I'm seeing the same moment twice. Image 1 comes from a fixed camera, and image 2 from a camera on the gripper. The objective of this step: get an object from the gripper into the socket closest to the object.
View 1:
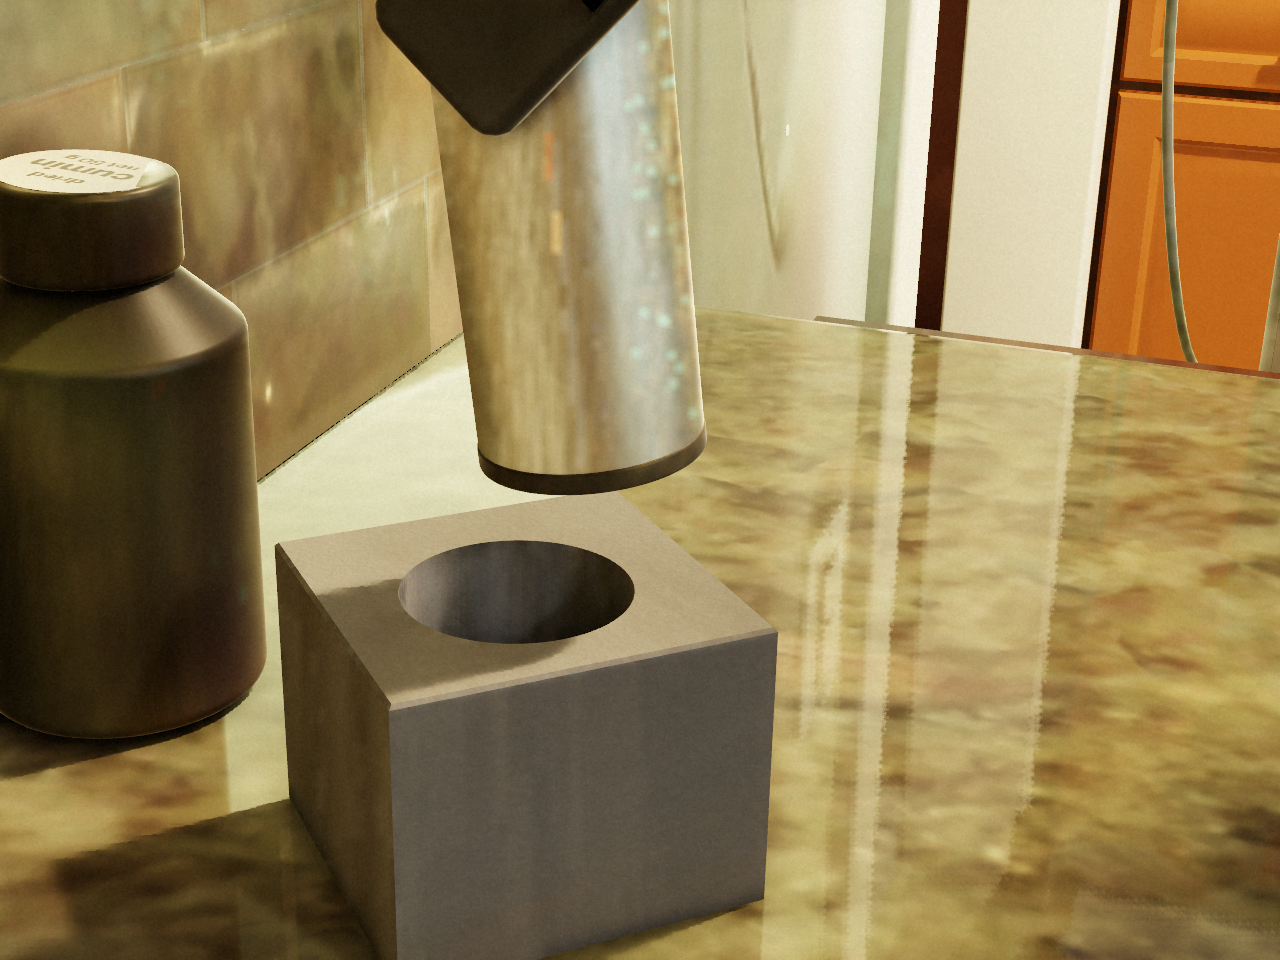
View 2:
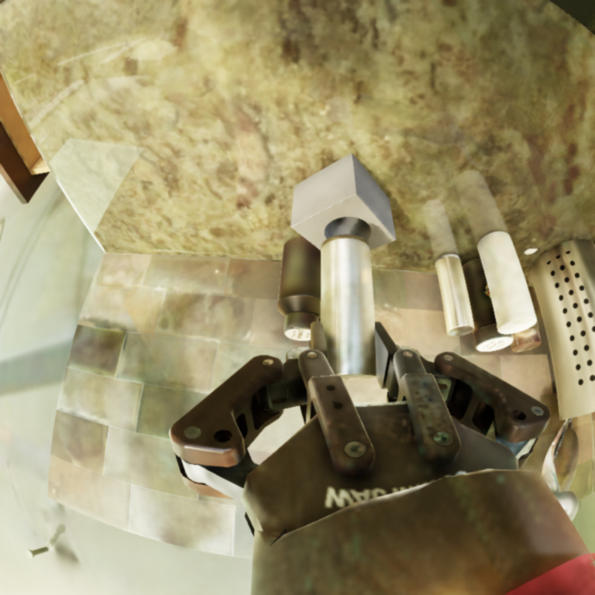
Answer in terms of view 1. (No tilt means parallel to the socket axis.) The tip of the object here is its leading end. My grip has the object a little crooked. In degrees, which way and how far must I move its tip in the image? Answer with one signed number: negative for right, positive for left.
7°
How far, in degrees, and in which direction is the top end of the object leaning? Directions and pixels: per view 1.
7° to the left
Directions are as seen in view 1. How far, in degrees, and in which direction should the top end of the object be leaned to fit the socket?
7° to the right
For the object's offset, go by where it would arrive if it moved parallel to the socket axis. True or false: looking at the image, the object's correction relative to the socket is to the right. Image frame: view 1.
False
